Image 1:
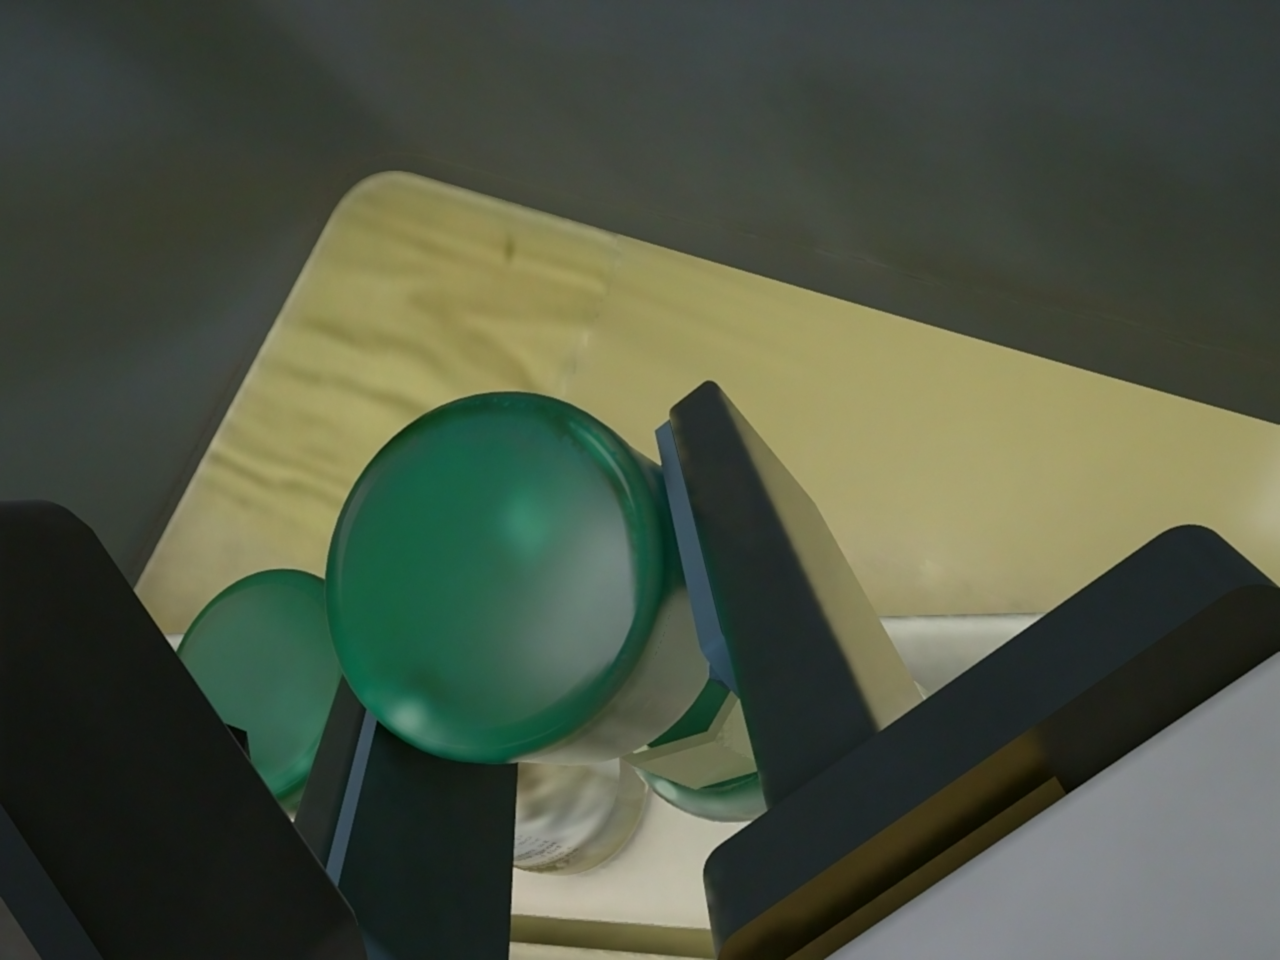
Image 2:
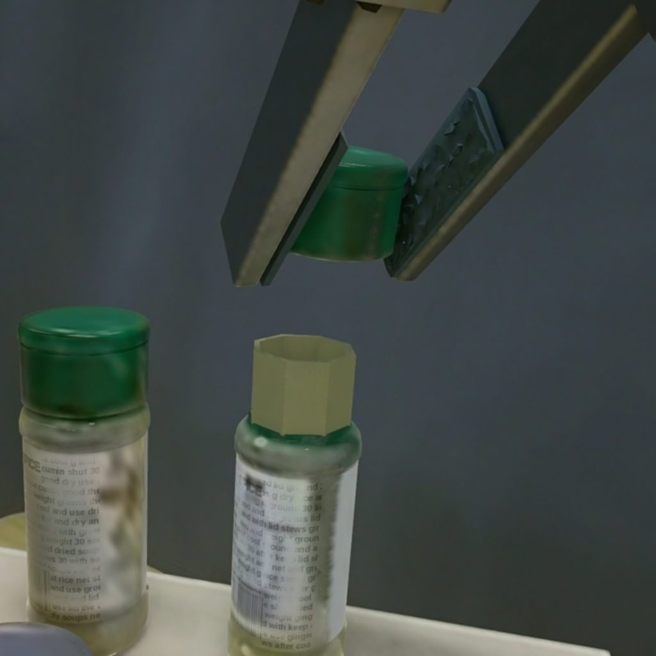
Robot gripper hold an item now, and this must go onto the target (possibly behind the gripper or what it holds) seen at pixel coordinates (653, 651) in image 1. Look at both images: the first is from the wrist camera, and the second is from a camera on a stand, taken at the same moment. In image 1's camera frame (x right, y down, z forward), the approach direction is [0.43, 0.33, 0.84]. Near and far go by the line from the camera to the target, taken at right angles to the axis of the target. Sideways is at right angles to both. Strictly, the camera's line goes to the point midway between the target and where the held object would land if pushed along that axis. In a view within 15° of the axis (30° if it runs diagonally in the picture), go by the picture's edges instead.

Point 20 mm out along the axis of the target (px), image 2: [308, 274]

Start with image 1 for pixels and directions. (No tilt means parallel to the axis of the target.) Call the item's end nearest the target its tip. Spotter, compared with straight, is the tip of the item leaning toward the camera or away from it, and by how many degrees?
Away from the camera, 7.9°

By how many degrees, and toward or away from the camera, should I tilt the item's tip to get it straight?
7.9 degrees, toward the camera.
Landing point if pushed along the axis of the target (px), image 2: [320, 350]
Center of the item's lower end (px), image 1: [577, 602]
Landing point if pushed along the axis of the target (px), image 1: [686, 662]
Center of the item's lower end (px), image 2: [326, 242]
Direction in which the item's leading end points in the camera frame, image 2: [-0.13, 0.92, 0.37]
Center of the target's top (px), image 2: [304, 347]

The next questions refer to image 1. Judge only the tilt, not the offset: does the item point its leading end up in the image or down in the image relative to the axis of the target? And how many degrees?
4.1 degrees up
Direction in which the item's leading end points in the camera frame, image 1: [0.35, 0.21, 0.91]

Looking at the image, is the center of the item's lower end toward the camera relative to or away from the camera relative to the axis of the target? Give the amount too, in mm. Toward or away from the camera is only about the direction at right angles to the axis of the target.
4.9 mm toward

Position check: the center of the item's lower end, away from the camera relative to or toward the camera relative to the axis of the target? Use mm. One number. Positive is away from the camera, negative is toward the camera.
-4.9
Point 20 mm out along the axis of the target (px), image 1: [580, 611]
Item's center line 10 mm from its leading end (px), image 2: [332, 204]

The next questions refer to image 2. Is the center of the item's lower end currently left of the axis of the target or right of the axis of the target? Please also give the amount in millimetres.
4.3 mm right

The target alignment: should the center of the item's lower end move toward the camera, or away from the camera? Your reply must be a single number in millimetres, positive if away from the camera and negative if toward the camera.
2.4

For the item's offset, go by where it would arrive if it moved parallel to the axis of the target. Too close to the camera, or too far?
Too close.
